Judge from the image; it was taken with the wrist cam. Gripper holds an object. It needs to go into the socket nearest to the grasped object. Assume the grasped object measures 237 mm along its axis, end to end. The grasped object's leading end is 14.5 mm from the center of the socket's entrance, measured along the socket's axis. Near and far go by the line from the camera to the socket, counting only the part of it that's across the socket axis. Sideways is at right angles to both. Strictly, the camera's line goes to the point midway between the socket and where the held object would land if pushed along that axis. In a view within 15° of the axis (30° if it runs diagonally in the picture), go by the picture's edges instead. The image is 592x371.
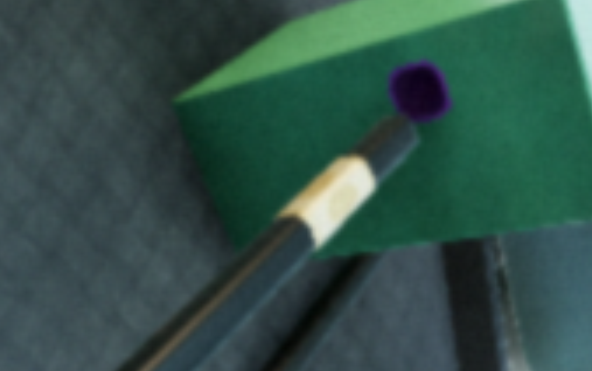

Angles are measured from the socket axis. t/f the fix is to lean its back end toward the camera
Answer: true
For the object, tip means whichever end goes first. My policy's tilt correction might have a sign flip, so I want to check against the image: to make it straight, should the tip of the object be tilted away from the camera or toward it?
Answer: The tip should be tilted away from the camera.
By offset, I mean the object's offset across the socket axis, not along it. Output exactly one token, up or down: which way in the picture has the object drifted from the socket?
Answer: down
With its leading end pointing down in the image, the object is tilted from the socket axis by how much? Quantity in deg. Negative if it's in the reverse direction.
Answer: -1
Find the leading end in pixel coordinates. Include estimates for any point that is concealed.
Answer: (399, 131)
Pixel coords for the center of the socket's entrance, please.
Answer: (418, 92)
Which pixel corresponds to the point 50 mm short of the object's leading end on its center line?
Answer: (251, 277)
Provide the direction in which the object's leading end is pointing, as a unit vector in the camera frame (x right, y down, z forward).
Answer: [0.59, -0.56, 0.58]
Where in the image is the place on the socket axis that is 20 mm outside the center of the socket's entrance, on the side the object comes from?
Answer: (374, 133)
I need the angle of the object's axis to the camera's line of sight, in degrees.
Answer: 38°
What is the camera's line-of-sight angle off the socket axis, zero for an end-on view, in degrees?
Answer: 31°
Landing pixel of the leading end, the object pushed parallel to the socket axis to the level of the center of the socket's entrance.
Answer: (430, 101)
